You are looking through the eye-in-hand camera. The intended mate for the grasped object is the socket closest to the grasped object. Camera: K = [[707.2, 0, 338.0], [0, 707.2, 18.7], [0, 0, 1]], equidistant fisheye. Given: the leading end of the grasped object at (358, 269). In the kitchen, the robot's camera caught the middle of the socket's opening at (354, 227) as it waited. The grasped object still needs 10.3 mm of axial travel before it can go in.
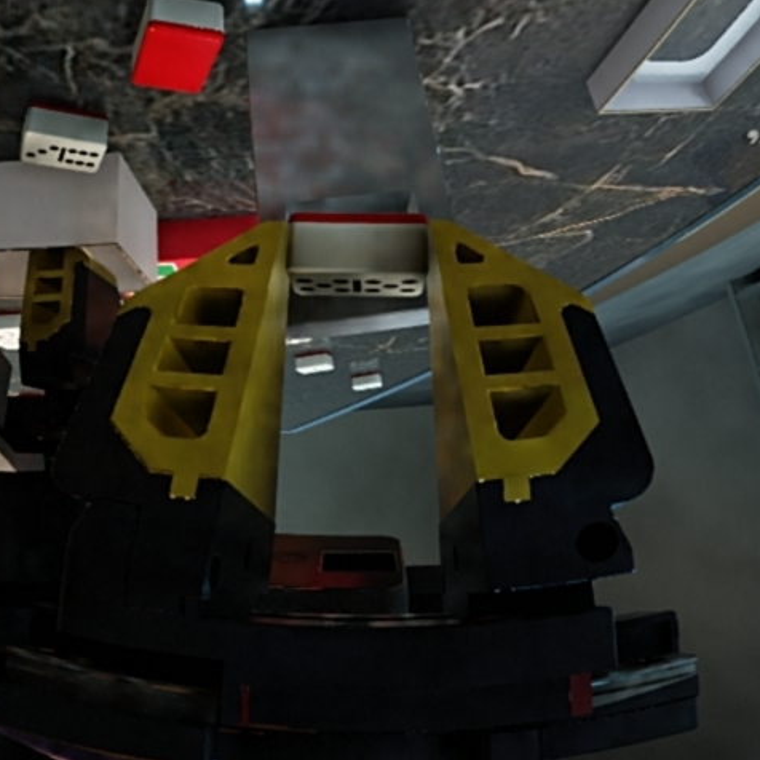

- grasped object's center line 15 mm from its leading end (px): (357, 251)
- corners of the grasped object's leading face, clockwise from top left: (297, 241), (420, 242), (421, 297), (294, 295)
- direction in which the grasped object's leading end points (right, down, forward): [0.04, 0.58, 0.82]
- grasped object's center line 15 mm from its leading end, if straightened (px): (362, 246)
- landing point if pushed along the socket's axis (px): (356, 282)
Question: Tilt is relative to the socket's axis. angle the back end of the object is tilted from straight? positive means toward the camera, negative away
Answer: +4.5°
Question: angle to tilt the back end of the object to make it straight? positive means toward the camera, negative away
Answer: -4.5°
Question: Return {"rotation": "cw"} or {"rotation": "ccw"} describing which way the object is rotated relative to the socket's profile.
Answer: {"rotation": "cw"}
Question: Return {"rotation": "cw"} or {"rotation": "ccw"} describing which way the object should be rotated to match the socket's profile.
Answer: {"rotation": "ccw"}
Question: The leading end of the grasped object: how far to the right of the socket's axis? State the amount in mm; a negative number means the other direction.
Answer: 2.3
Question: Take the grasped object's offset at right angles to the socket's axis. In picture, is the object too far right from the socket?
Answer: Yes
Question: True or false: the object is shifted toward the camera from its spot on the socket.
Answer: True
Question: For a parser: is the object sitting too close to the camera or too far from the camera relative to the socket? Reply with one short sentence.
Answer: It is too close to the camera.
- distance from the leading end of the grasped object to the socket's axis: 14.8 mm
